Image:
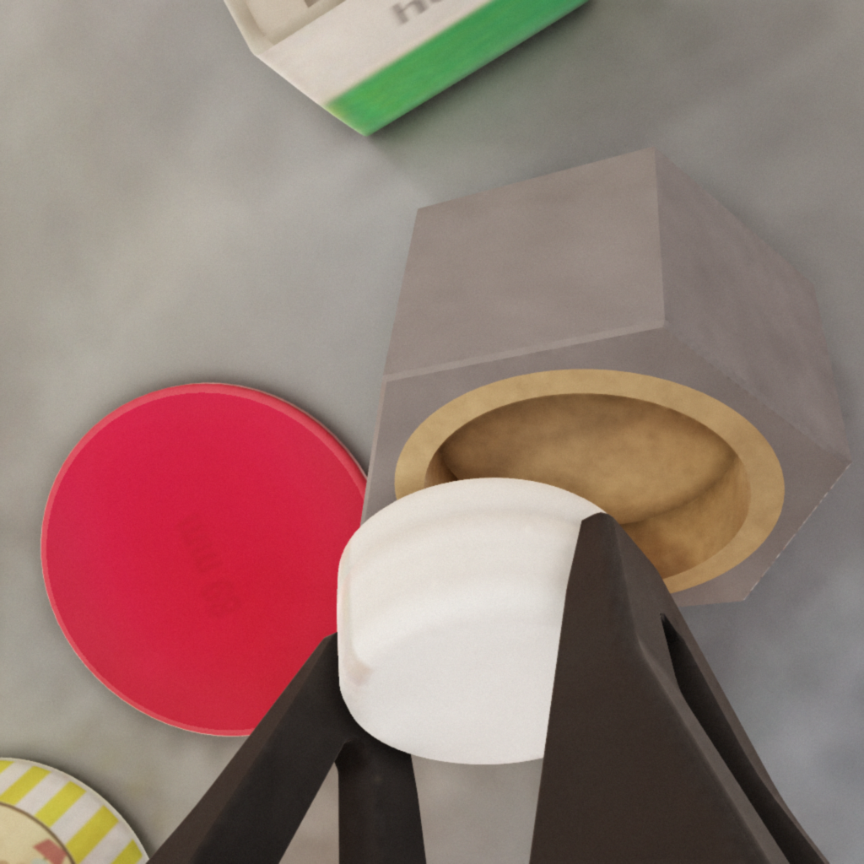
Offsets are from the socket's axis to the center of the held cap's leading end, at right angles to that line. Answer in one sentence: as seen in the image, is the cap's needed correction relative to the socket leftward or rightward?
Its needed correction is rightward.
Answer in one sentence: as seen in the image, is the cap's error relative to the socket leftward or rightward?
Its error is leftward.
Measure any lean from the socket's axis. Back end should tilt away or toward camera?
away
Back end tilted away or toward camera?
toward
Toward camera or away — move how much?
6.3 mm toward the camera.
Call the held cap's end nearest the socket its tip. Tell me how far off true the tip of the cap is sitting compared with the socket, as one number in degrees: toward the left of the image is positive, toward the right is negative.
8°
